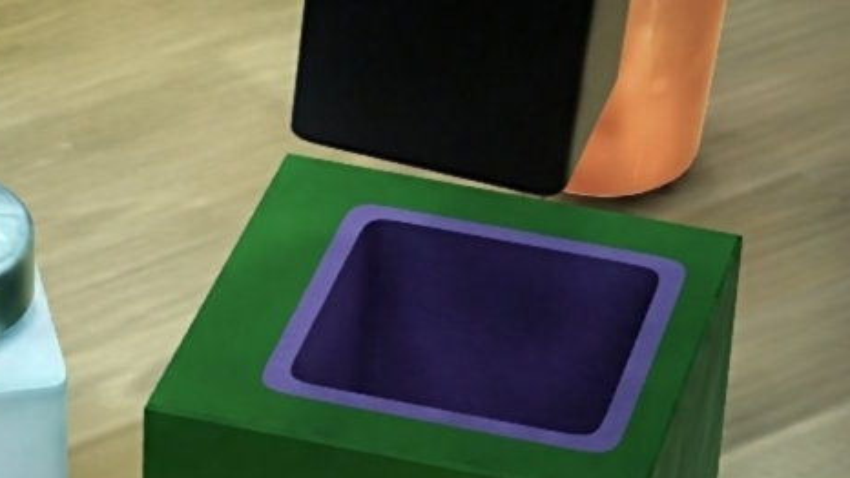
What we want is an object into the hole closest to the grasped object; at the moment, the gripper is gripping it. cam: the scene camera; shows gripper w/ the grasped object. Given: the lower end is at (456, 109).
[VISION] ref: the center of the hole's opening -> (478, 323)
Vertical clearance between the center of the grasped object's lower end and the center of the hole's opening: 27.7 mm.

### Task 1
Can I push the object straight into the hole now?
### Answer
Not yet. Tilt the object's top 3.7° left, pivoting on its lower end. Move the object 4.5 mm right and 7.2 mm towards the camera. Then slide it straight in.
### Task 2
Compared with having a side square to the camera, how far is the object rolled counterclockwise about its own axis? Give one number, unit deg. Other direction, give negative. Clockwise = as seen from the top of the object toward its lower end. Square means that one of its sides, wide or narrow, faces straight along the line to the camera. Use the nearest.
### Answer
-10.6
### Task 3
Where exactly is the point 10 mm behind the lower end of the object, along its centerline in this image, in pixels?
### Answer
(465, 41)
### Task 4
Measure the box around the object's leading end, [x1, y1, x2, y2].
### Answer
[283, 16, 622, 208]
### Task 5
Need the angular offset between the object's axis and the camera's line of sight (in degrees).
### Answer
59.7
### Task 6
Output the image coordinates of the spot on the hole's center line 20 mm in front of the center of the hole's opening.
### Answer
(486, 192)
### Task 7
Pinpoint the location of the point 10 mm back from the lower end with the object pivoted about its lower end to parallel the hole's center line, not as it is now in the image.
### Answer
(460, 41)
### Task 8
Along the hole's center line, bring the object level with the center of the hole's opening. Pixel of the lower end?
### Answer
(445, 290)
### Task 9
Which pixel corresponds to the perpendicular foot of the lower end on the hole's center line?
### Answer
(490, 141)
